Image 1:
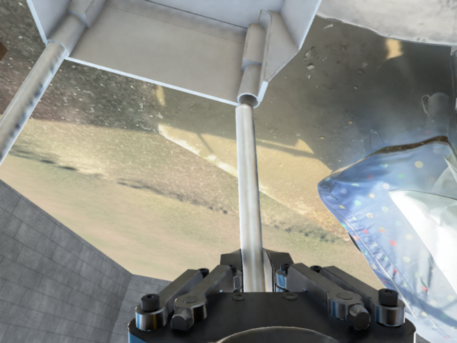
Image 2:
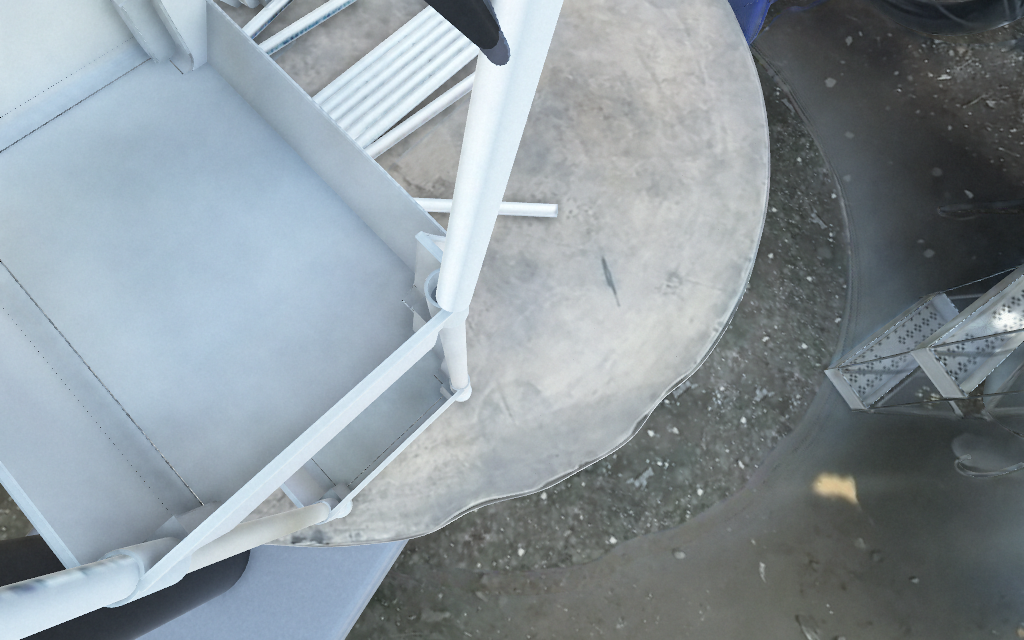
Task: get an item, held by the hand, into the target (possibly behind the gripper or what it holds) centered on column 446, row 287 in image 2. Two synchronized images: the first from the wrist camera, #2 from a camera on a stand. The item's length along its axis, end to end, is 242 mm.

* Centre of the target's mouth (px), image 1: [248, 101]
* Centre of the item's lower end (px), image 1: [244, 109]
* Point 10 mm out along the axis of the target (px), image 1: [246, 111]
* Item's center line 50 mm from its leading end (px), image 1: [247, 163]
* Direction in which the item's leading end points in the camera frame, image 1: [-0.02, -0.88, 0.48]
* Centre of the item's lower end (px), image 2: [453, 296]
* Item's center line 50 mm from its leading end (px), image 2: [471, 222]
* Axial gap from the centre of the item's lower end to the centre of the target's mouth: 3.9 mm
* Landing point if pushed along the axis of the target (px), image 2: [453, 299]
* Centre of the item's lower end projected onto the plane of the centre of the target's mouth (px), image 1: [245, 105]
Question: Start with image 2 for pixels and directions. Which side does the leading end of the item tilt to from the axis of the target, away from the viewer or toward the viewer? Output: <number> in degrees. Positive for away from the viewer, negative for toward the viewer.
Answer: -10
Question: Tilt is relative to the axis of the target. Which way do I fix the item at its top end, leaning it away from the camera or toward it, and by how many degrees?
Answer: Toward the camera, 10°
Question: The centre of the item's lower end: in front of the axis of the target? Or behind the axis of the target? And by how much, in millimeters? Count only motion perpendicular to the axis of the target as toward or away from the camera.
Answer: In front, 5.6 mm
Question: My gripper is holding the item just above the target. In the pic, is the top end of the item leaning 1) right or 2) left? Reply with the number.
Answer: 1
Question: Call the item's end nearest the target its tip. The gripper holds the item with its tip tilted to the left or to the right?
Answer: The tip is tilted to the left.
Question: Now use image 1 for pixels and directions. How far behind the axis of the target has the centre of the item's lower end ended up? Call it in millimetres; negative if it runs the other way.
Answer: 5.9
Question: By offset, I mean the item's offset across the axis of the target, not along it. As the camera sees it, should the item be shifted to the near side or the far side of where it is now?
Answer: the near side
